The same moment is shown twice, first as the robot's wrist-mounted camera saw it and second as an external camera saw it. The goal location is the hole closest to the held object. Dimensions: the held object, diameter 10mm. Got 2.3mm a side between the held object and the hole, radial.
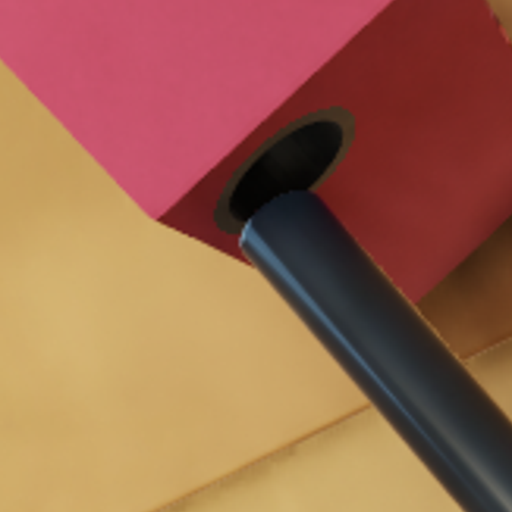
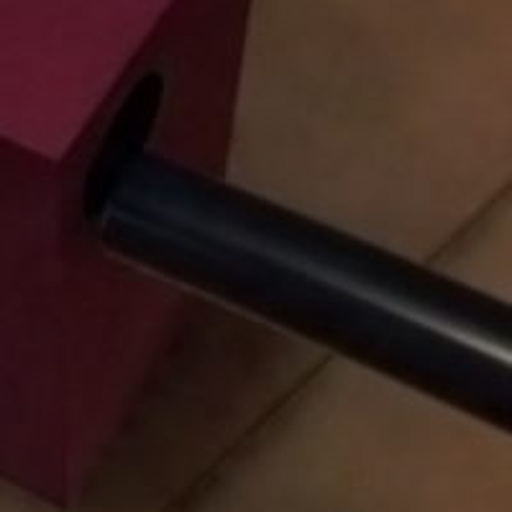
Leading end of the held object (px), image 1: (279, 222)
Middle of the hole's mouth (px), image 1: (287, 171)
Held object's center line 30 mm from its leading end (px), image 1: (462, 436)
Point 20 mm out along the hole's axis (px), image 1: (421, 317)
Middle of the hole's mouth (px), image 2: (124, 144)
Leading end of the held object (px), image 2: (127, 201)
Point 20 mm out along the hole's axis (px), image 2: (326, 243)
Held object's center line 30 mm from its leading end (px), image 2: (438, 336)
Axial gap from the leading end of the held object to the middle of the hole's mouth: 3 mm
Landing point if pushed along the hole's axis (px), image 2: (100, 188)
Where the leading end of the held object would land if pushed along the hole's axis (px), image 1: (261, 202)

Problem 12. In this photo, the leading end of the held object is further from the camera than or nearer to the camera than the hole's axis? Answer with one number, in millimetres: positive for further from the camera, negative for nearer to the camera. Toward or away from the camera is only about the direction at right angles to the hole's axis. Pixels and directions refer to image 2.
-1

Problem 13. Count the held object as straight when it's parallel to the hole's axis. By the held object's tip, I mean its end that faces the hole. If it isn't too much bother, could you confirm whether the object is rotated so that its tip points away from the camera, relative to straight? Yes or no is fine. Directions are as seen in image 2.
Yes

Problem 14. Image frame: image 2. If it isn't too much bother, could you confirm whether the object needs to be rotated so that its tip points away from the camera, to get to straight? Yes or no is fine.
No

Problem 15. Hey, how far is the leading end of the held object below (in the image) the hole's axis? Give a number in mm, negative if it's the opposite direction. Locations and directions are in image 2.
4

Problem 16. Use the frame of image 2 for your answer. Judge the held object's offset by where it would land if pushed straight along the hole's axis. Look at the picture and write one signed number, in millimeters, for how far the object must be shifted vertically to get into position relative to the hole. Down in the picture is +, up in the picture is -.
-4 mm

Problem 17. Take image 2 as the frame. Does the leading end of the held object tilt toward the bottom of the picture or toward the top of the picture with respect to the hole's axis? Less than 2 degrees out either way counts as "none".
Down

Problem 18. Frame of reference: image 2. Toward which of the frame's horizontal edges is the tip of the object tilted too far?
Toward the bottom edge

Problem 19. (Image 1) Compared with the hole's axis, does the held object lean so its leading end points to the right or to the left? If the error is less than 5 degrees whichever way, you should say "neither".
neither
